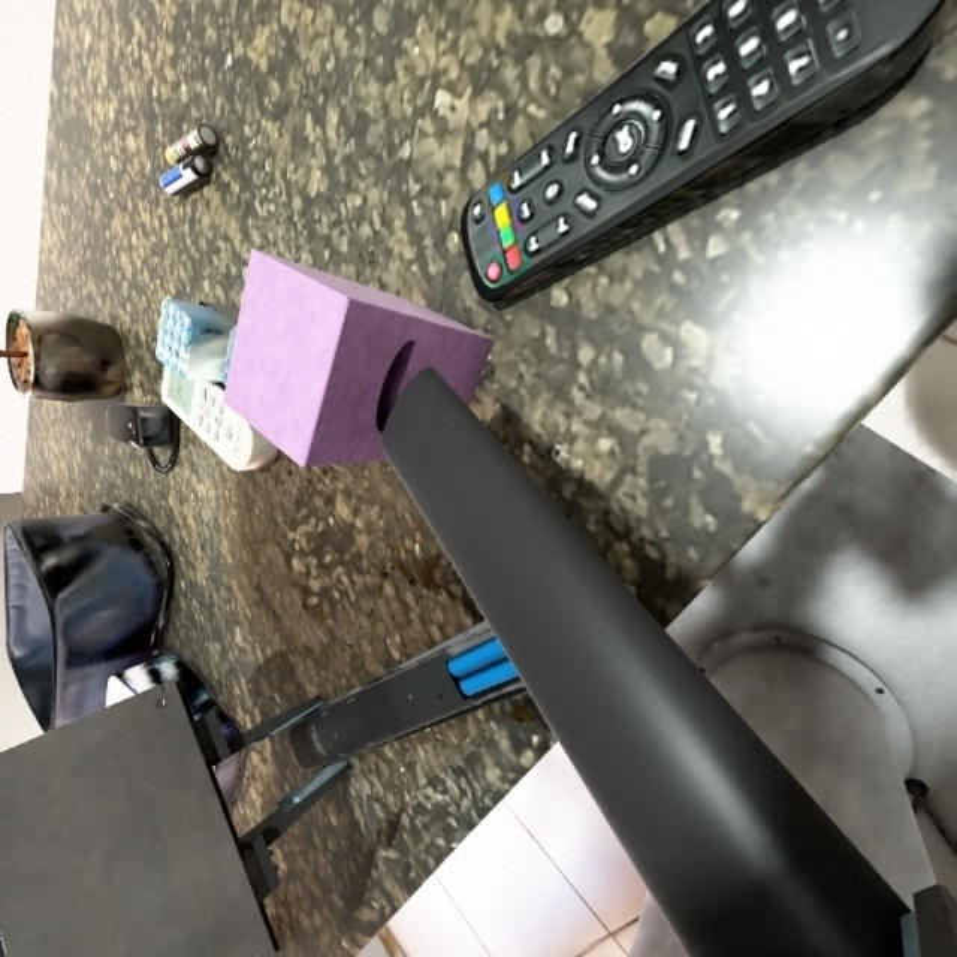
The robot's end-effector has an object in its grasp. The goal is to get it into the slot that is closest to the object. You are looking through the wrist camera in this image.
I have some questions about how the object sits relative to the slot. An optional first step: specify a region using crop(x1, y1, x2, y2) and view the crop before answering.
crop(290, 330, 870, 910)
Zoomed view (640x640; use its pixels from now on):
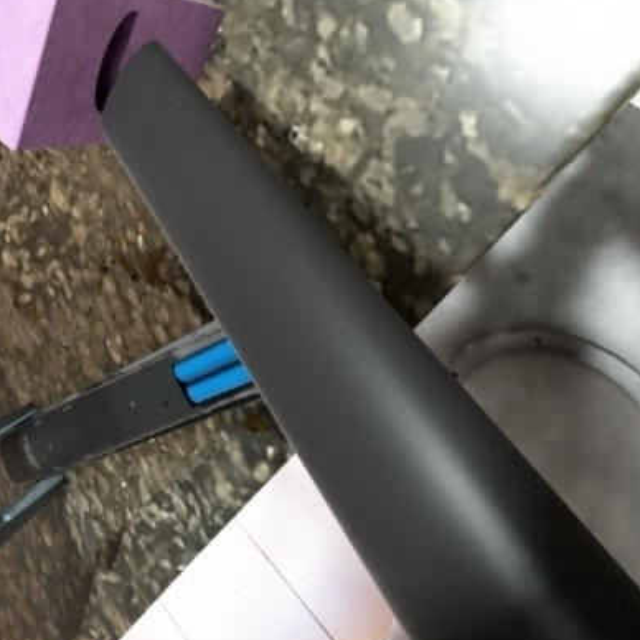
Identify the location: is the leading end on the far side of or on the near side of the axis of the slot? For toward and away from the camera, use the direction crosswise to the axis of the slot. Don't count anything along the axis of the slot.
Near side
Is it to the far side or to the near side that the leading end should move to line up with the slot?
Far side
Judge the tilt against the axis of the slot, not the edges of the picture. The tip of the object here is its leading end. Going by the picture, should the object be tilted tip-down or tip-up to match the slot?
tip-down
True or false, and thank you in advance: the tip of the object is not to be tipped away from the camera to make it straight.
True
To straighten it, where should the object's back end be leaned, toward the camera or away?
It should be leaned away from the camera.
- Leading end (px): x=122, y=89
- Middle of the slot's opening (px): x=111, y=63
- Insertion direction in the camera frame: [-0.75, -0.49, 0.44]
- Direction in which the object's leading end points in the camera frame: [-0.48, -0.64, 0.60]
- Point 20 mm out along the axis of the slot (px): x=151, y=88
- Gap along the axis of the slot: 15.7 mm
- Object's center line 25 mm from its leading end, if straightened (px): x=178, y=124
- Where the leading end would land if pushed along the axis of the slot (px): x=91, y=69
